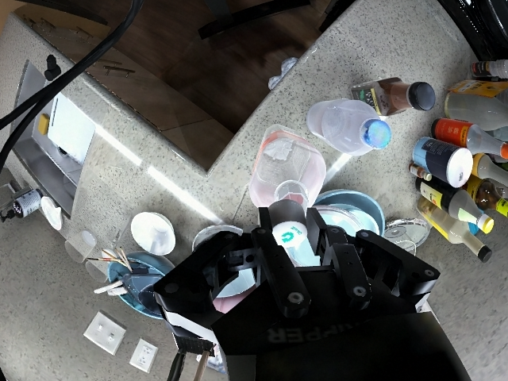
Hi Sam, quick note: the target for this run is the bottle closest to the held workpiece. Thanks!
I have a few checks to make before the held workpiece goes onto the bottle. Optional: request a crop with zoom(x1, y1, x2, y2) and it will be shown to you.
zoom(240, 150, 340, 250)
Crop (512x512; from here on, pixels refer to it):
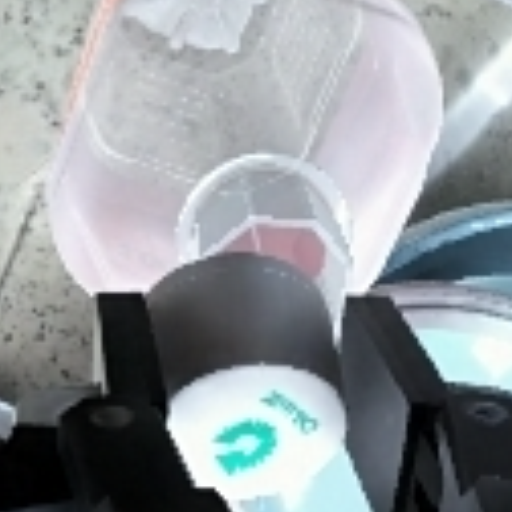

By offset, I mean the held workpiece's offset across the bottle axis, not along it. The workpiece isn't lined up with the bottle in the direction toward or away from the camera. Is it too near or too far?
Too far

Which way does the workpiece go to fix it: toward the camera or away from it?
Toward the camera, 2.4 mm.

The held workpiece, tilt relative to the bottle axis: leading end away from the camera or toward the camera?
Toward

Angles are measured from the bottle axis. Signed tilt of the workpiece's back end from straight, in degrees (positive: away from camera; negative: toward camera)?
+15°

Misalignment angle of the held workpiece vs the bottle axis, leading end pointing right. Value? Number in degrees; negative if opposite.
-1
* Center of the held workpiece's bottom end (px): (229, 330)
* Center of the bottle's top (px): (274, 291)
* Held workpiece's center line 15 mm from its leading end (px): (239, 397)
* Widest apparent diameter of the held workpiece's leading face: 201 px
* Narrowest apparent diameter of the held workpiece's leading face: 149 px
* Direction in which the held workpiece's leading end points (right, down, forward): [0.00, -0.59, 0.81]
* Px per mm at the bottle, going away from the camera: 5.4
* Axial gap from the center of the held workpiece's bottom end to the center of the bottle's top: 6.6 mm
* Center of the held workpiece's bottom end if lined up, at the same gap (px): (278, 309)
